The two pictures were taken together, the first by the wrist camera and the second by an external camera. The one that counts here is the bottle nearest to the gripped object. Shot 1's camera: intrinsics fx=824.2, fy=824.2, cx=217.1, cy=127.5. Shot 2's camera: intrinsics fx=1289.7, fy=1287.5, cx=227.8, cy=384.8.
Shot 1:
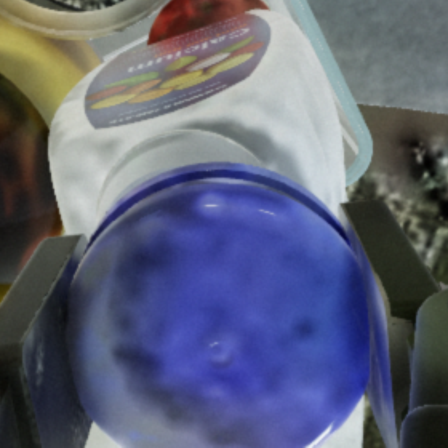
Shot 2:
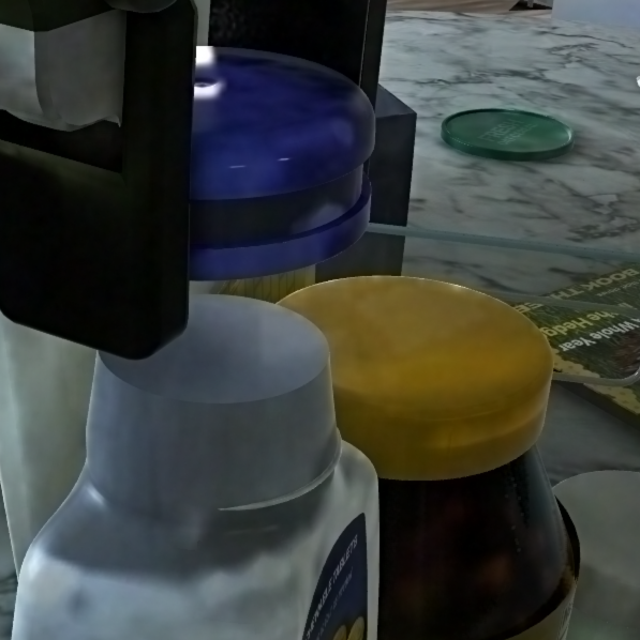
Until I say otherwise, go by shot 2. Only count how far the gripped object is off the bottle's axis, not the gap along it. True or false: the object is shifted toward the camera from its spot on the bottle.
True
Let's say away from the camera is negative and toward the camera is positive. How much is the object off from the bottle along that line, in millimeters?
+5.2 mm
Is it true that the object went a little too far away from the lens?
No
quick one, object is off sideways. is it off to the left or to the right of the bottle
to the left
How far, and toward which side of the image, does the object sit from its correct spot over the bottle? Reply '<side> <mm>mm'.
left 1.8mm
